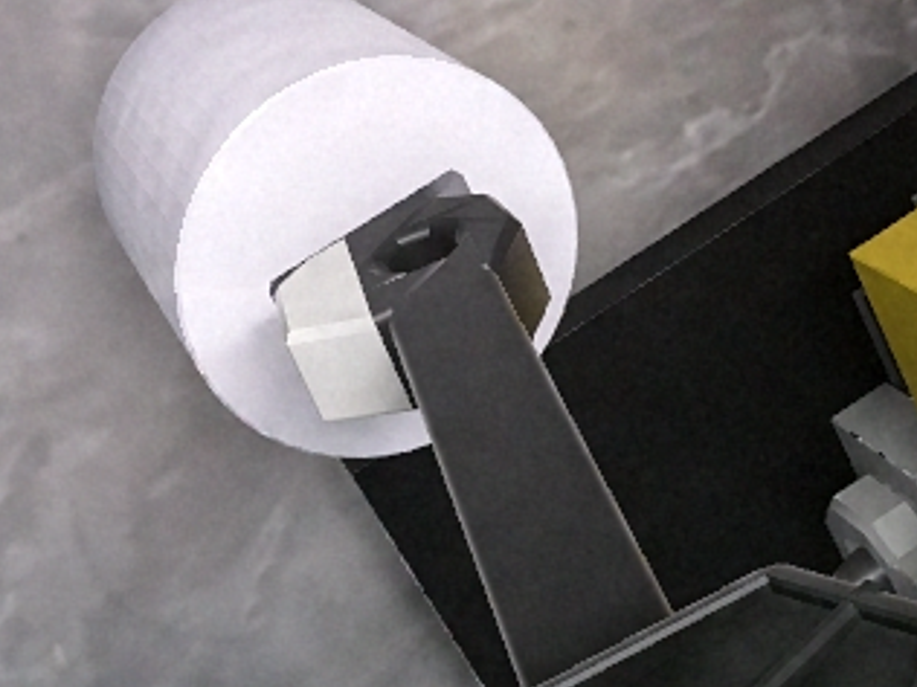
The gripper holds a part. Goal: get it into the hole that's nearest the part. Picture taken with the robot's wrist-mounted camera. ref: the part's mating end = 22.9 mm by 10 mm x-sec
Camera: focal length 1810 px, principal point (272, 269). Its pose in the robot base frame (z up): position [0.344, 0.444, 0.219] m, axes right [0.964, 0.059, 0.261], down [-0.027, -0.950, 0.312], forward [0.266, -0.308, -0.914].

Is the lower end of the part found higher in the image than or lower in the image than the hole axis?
Higher
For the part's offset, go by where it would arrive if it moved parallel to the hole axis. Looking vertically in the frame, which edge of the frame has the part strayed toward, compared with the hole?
The top edge
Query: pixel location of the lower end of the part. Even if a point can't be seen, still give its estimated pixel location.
(398, 260)
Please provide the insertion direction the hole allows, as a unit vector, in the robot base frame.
[0.00, 0.00, -1.00]
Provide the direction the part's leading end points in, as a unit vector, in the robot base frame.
[0.15, 0.10, -0.98]
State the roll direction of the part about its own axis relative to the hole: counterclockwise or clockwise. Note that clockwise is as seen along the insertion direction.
Clockwise
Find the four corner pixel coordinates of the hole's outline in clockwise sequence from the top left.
(264, 285), (457, 164), (500, 247), (311, 365)
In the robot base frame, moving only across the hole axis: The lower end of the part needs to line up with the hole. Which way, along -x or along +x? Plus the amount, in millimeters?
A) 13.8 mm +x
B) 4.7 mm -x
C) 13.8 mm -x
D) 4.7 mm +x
D
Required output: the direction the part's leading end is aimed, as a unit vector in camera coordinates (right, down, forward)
[-0.10, -0.41, 0.91]
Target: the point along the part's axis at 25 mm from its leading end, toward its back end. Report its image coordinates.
(449, 384)
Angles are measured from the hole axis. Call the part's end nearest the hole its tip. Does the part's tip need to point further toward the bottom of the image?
Yes
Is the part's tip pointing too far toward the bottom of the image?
No
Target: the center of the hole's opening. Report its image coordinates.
(383, 265)
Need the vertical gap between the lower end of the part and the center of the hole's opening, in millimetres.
16.8
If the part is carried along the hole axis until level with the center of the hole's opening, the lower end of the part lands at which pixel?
(345, 210)
